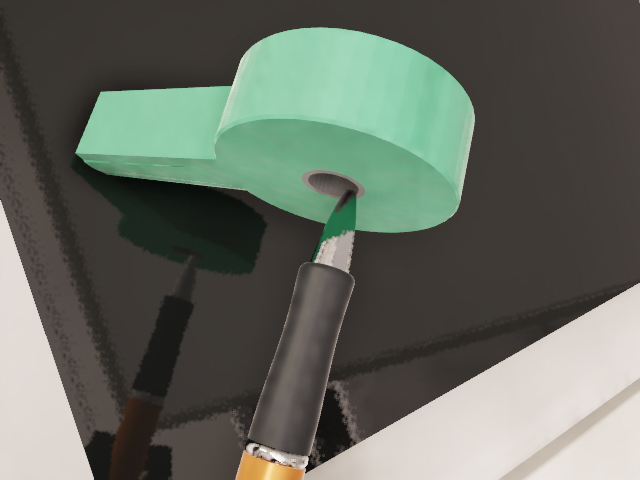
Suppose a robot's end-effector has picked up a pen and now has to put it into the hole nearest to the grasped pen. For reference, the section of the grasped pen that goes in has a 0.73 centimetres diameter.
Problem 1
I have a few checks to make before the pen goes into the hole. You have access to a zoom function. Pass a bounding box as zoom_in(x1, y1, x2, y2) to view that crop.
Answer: zoom_in(250, 120, 440, 310)
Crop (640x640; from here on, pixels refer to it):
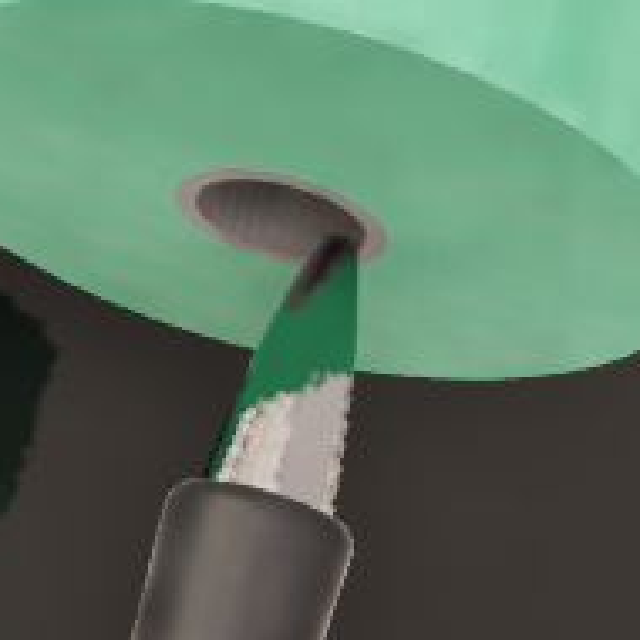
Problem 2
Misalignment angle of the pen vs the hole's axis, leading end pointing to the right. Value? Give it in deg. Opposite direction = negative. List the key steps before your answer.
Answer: Leading end at (339, 242)
20 mm back along its center line: (254, 540)
If it were straight, that would be at (265, 541)
The difference has a component of 9.9 px to the left
At about 16.55 px/mm, that's 9.9 / 16.55 = 0.6 mm
Its rear end leans asin(0.6 / 20) = 2° that way, so its leading end points to the right
Final answer: 2
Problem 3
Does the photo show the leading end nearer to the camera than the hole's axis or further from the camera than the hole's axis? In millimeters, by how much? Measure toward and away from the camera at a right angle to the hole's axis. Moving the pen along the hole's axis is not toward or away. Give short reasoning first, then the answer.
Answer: Leading end at (339, 242), hole at (280, 220)
Gap along the axis ≈ 0.3 mm
Pushed straight in, it lands at (340, 237)
Its miss has a component of 2.4 px further from the camera
Scale that way ≈ 6.1 px/mm
Offset = 2.4 / 6.1 = 0.4 mm
Final answer: Further, 0.4 mm
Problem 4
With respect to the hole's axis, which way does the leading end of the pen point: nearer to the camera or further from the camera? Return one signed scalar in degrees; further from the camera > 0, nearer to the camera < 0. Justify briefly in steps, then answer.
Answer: Leading end at (339, 242)
20 mm back along its center line: (254, 540)
If it were straight, that would be at (265, 541)
The difference has a component of 2.4 px further from the camera
At about 3.8 px/mm, that's 2.4 / 3.8 = 0.6 mm
Its rear end leans asin(0.6 / 20) = 2° that way, so its leading end points nearer to the camera
Final answer: -2
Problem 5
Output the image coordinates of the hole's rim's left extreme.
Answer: (195, 198)
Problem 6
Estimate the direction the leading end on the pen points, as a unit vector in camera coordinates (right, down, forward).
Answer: [0.27, -0.93, 0.26]
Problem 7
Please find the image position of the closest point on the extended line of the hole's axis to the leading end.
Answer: (279, 224)
